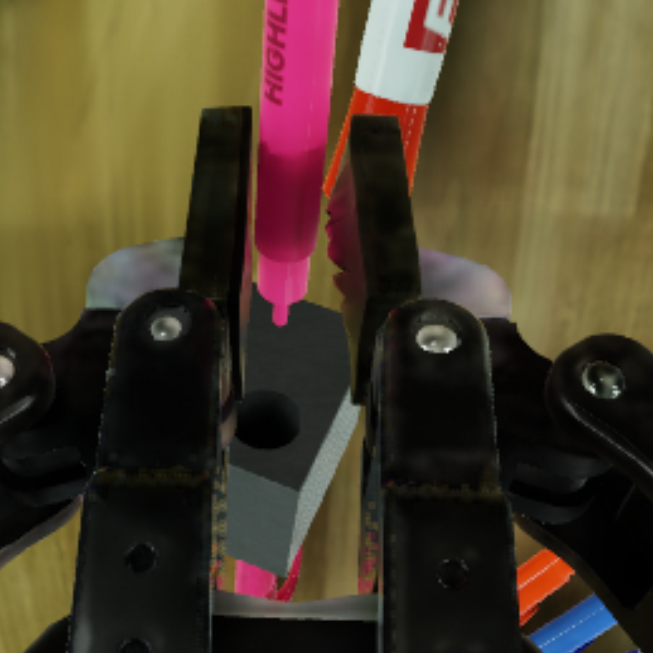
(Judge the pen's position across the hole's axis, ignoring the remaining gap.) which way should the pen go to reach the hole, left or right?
left
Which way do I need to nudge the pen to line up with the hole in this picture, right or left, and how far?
Left, 0.9 mm
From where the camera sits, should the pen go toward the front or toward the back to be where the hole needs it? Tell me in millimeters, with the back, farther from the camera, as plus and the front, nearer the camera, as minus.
-12.8 mm
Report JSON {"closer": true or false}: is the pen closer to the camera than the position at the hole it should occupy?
{"closer": false}
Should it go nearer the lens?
Yes
